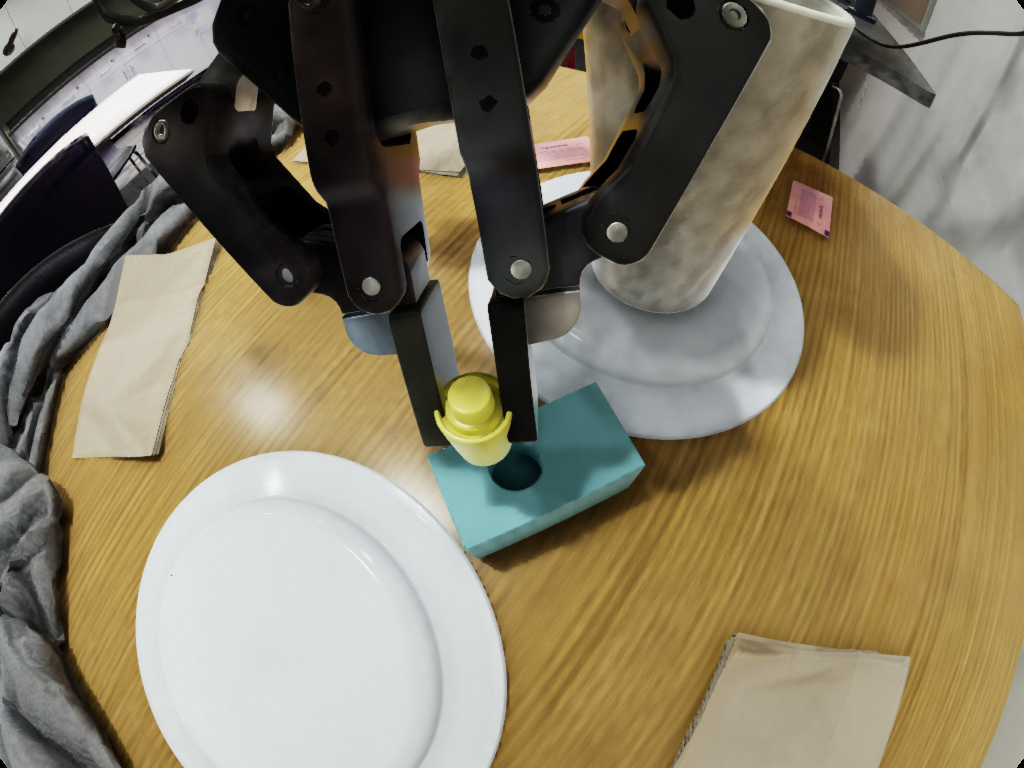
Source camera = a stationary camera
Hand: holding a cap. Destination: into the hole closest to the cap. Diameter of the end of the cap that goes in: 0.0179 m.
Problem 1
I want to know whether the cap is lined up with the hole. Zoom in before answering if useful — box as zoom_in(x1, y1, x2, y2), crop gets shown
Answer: zoom_in(410, 400, 560, 550)
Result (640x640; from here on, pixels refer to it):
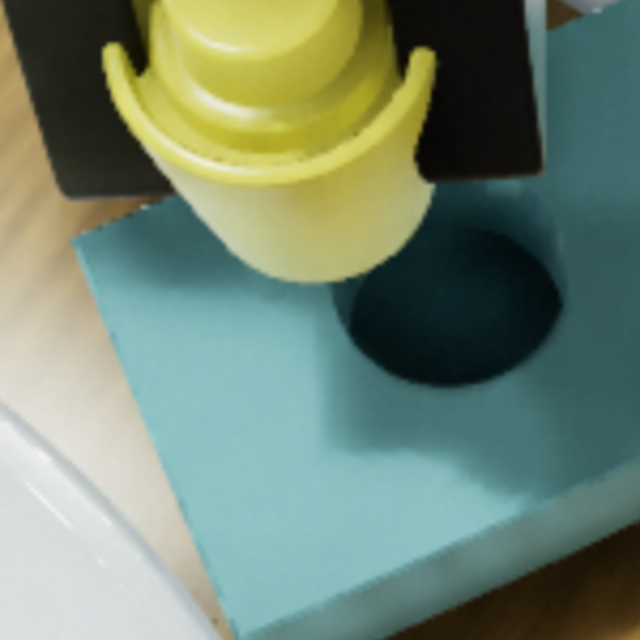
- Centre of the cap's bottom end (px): (317, 171)
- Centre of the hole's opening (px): (448, 271)
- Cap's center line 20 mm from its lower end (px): (271, 36)
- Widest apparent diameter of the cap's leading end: 240 px
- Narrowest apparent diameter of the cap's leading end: 220 px
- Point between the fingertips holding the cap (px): (318, 89)
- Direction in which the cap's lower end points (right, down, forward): [0.07, 0.48, 0.87]
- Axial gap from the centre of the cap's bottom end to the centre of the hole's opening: 28 mm
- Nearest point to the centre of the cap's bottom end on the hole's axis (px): (428, 140)
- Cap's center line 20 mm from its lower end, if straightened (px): (276, 42)
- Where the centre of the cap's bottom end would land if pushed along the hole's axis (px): (357, 297)

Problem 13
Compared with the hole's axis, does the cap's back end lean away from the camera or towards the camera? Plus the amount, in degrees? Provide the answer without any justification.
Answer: Away, 1°

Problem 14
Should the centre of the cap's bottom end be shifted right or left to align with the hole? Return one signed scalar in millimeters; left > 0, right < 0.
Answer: -7

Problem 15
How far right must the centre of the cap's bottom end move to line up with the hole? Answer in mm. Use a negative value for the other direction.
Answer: 7
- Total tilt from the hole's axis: 1°
